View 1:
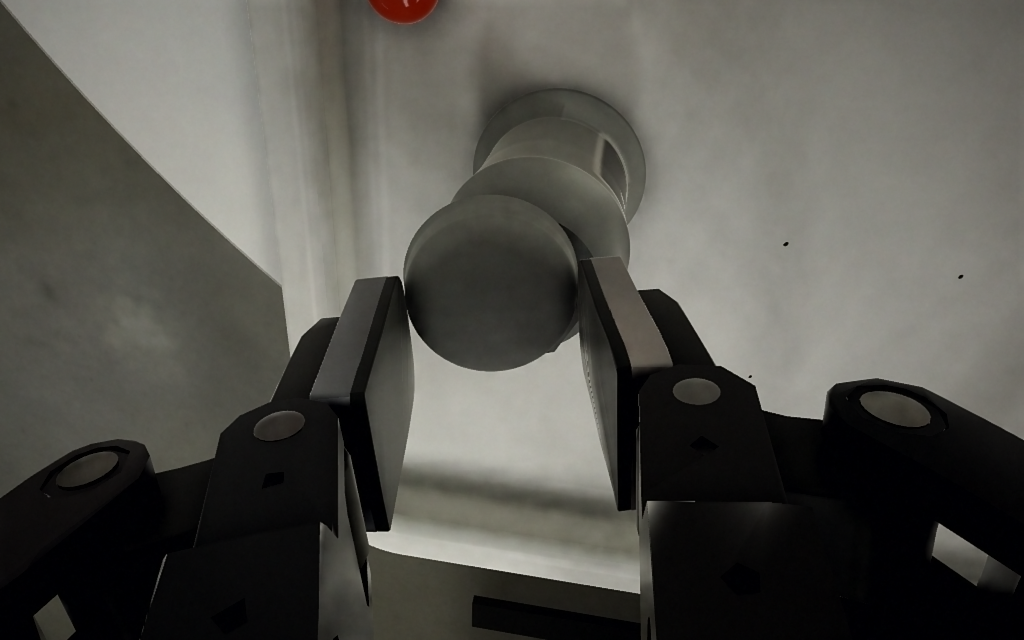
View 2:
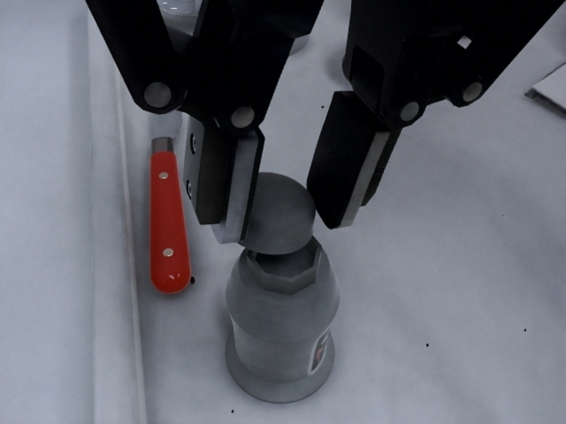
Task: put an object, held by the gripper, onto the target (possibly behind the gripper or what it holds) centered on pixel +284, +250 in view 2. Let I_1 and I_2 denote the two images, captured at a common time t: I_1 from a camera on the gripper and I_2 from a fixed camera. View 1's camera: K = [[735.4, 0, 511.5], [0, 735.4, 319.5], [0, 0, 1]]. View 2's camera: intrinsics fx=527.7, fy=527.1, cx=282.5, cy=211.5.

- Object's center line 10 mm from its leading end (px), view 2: [273, 196]
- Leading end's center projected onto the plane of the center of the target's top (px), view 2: [267, 232]
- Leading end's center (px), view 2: [267, 220]

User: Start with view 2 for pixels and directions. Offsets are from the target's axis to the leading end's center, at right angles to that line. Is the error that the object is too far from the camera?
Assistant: Yes

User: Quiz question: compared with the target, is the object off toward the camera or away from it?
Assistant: Away from it

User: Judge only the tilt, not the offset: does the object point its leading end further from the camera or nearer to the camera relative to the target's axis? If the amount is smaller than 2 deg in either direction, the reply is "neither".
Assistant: Nearer

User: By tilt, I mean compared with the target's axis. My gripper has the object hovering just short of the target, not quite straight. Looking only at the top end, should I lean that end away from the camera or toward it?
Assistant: Toward the camera.
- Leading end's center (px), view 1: [490, 278]
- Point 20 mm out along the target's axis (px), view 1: [495, 368]
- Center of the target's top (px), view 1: [515, 305]
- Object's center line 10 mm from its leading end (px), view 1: [491, 305]

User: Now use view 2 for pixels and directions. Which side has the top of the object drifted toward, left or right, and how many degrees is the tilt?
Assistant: Right, 10°

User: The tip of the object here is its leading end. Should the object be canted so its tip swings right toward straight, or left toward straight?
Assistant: Right

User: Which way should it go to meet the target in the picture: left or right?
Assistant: Right
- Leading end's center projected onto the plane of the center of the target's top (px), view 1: [497, 262]
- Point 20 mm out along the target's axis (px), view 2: [287, 208]
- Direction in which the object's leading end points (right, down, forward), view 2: [-0.20, 0.74, 0.64]
